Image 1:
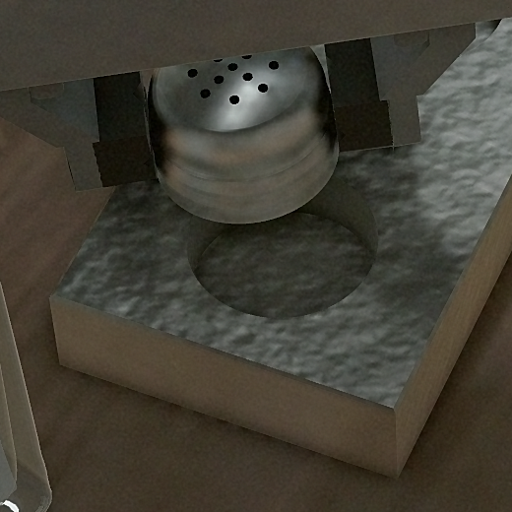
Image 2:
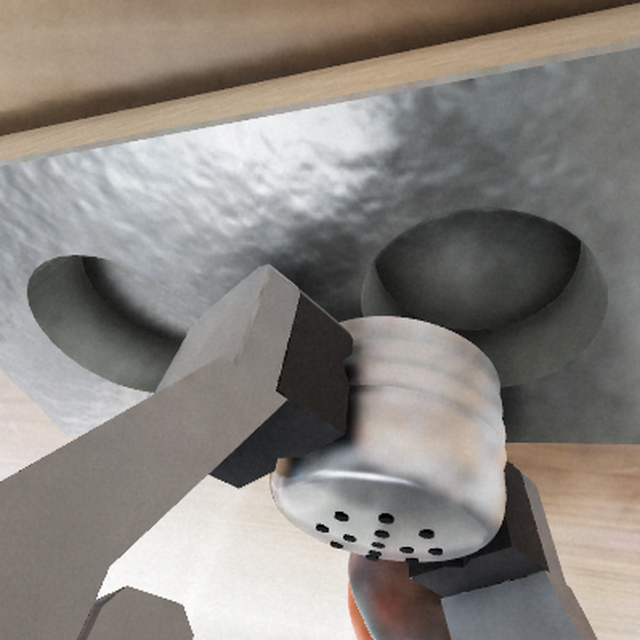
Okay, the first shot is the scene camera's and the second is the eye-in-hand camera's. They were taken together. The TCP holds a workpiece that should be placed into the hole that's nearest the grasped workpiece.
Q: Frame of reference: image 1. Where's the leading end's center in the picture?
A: (246, 152)

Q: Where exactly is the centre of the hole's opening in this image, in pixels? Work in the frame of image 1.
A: (282, 240)

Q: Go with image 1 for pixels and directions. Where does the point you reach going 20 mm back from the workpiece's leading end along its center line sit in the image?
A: (234, 76)

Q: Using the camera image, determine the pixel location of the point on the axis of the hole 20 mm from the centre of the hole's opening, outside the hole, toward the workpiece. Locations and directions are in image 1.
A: (277, 168)

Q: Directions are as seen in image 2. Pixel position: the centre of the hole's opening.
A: (477, 312)

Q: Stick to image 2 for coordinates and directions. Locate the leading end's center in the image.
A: (394, 386)

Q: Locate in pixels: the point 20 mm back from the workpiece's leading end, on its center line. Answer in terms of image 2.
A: (380, 522)

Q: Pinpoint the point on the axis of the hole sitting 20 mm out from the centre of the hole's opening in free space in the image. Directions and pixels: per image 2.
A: (490, 442)

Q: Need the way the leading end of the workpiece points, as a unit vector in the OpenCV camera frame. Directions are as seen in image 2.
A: [0.14, -0.63, 0.77]

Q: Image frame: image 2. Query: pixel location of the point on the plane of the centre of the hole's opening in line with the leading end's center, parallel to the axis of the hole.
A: (396, 375)

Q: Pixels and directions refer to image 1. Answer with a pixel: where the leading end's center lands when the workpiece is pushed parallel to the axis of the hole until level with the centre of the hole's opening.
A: (247, 160)

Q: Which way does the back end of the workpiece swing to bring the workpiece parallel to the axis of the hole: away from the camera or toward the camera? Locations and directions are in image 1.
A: toward

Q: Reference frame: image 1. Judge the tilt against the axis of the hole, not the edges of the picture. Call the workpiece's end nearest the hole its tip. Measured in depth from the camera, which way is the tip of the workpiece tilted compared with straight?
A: Toward the camera

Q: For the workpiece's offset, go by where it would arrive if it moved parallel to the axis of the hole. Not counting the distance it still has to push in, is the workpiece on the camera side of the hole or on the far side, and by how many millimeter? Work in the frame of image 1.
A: On the far side, 18.4 mm.

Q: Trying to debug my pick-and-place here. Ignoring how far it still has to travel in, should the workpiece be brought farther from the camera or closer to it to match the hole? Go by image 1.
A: Closer

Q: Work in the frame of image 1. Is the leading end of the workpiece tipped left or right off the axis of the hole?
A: right

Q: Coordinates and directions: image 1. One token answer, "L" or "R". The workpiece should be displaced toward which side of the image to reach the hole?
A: R

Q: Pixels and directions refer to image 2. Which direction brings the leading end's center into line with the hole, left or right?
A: right

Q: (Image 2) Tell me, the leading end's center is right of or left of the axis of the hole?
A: left

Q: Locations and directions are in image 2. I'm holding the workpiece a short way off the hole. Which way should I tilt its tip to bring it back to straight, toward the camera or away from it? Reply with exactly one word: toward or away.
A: away

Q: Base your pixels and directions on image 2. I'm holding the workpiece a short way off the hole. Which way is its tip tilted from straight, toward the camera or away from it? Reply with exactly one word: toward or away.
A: toward
